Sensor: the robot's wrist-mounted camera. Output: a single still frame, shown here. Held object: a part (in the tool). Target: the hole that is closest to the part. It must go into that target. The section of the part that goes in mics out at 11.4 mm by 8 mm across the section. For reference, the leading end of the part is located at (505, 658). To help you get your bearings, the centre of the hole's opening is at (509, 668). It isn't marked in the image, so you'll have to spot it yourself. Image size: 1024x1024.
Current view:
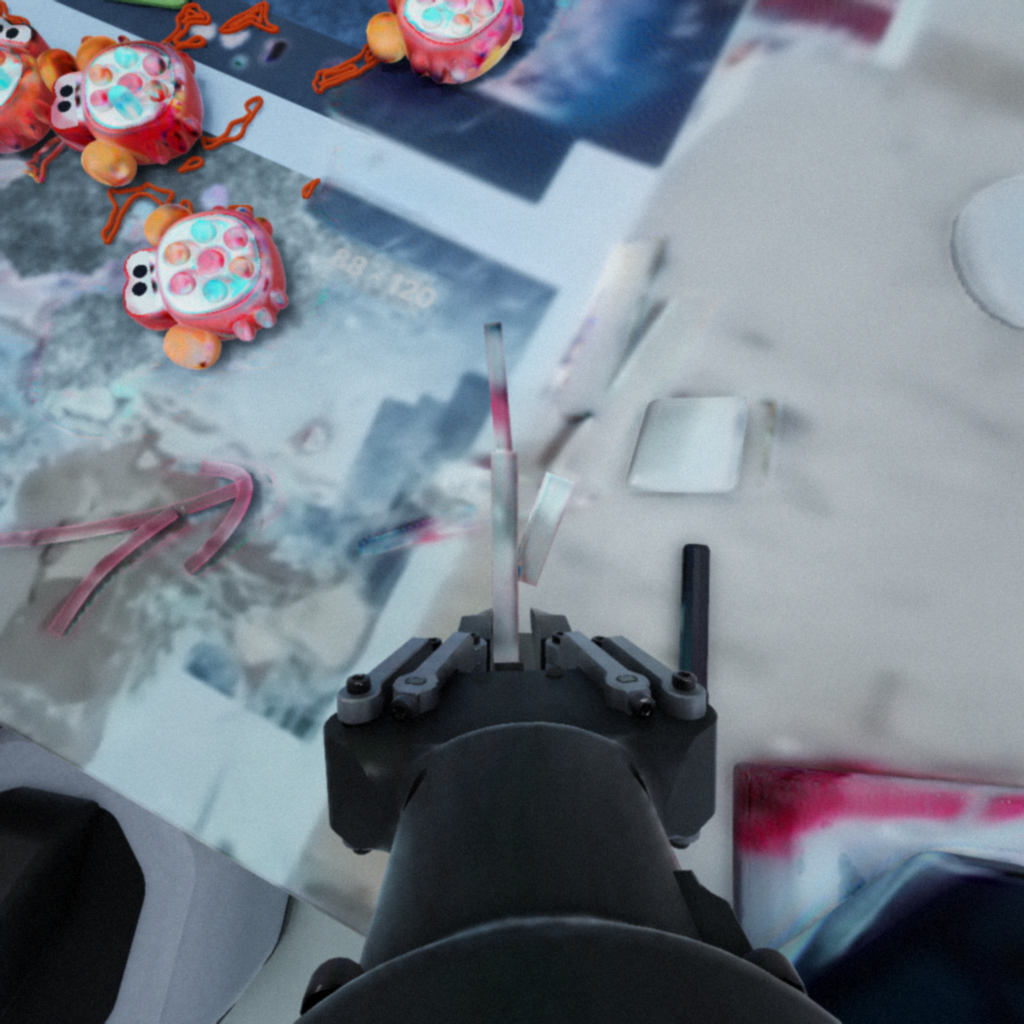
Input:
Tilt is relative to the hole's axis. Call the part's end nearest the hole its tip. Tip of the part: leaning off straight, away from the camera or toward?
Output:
Toward
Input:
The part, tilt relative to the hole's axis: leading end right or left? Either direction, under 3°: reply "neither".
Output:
Right
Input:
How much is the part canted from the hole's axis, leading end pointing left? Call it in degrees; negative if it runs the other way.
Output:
-4
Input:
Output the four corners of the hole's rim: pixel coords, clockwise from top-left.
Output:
(494, 662), (523, 663), (524, 675), (494, 674)
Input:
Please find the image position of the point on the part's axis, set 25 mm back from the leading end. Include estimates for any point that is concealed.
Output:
(504, 605)
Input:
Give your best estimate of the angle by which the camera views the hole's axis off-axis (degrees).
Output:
58
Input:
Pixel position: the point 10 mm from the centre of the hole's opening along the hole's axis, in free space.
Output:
(510, 649)
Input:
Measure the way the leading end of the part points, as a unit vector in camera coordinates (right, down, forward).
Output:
[0.02, 0.98, 0.18]
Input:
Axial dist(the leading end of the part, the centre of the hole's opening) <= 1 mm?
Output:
No
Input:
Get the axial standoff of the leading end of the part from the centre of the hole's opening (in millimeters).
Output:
5
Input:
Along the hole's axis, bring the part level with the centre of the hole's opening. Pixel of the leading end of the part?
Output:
(505, 669)
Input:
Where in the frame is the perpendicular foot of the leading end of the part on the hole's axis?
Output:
(509, 658)
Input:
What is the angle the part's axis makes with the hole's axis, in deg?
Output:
6
